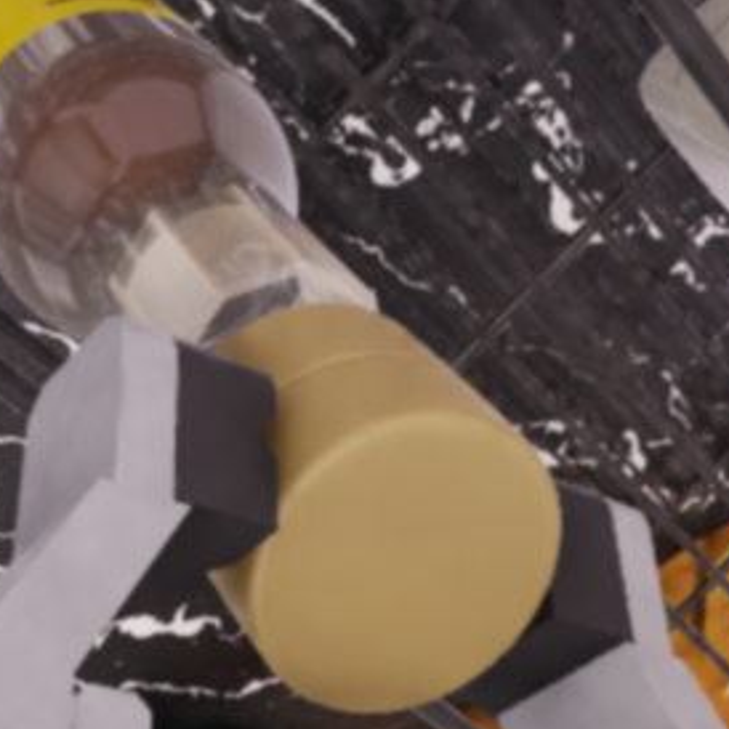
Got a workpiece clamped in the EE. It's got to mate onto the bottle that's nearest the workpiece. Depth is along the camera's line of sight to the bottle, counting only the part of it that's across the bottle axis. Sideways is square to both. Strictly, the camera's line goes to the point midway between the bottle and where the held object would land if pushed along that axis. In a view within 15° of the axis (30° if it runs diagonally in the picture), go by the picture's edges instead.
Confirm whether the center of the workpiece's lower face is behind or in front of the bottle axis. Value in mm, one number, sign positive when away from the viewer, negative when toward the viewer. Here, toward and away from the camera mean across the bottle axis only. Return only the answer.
4
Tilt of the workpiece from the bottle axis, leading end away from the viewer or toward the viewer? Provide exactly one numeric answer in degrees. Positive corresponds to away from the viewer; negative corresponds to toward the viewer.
3
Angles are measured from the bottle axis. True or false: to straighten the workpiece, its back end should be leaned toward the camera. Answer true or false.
false
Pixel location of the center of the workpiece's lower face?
(305, 441)
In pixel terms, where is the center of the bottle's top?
(281, 372)
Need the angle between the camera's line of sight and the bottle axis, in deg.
33
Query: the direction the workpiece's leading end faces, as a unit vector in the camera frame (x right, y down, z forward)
[-0.39, -0.36, 0.85]
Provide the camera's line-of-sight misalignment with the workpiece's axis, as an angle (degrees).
33
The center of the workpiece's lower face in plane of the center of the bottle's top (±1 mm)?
no
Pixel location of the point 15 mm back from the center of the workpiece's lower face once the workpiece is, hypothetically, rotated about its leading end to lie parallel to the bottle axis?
(364, 518)
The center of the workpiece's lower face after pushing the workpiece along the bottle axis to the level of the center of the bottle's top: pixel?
(281, 409)
